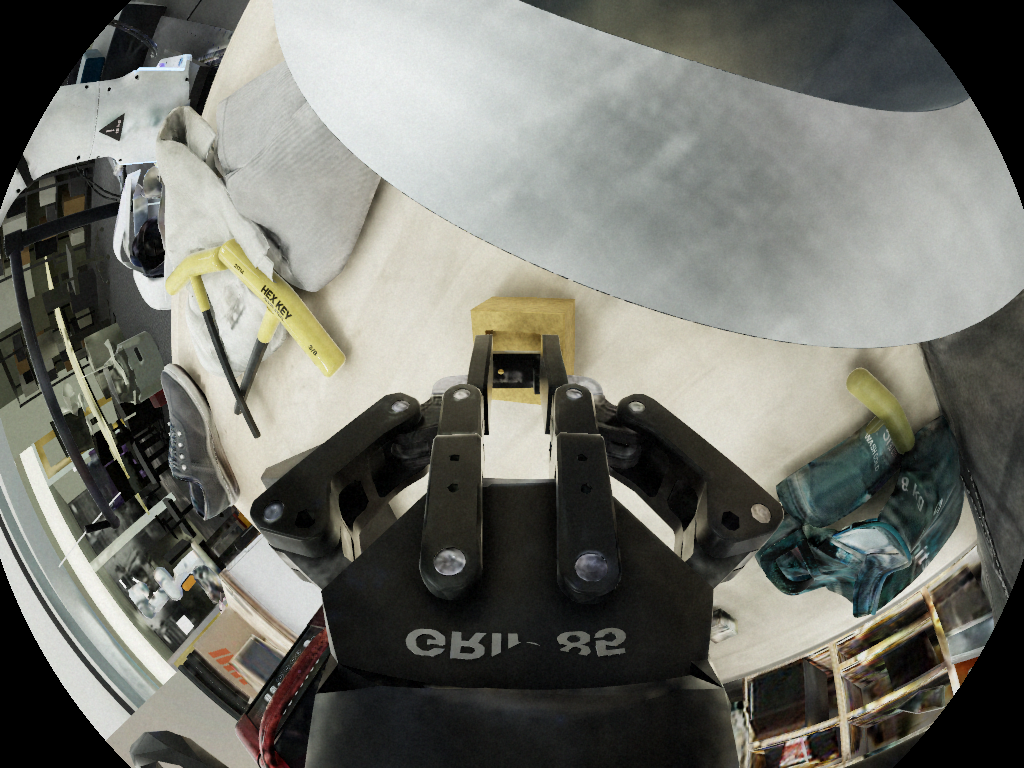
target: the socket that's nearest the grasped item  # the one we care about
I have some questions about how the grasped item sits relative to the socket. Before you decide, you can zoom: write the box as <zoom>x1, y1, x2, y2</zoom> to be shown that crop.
<zoom>470, 310, 610, 450</zoom>
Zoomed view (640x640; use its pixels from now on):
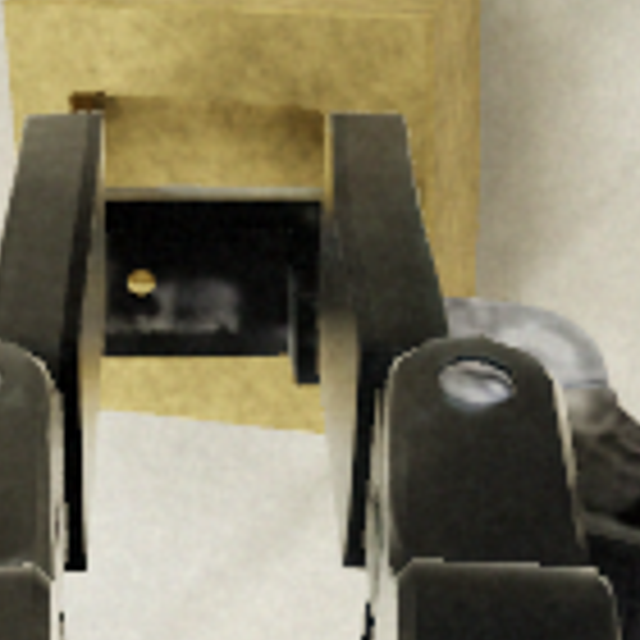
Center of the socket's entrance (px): (198, 196)
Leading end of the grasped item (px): (209, 269)
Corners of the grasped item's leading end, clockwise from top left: (83, 185), (332, 181), (329, 350), (90, 354)
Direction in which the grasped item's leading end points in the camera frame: [-0.01, -0.40, 0.92]
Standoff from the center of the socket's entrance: 12.3 mm
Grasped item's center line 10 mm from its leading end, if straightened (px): (175, 313)
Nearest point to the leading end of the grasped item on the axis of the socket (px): (158, 242)
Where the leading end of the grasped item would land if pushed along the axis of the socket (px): (246, 221)
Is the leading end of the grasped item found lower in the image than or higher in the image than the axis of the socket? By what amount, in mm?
Lower, 2.1 mm
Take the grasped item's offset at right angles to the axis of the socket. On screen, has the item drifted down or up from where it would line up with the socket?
Down
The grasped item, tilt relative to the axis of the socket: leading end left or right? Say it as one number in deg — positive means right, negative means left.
-19
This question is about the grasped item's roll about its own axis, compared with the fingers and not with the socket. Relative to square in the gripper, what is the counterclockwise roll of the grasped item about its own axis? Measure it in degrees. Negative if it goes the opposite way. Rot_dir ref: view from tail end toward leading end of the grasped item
+2
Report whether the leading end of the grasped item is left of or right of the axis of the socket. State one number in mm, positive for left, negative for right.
-5.0
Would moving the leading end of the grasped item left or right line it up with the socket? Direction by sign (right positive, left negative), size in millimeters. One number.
-5.0
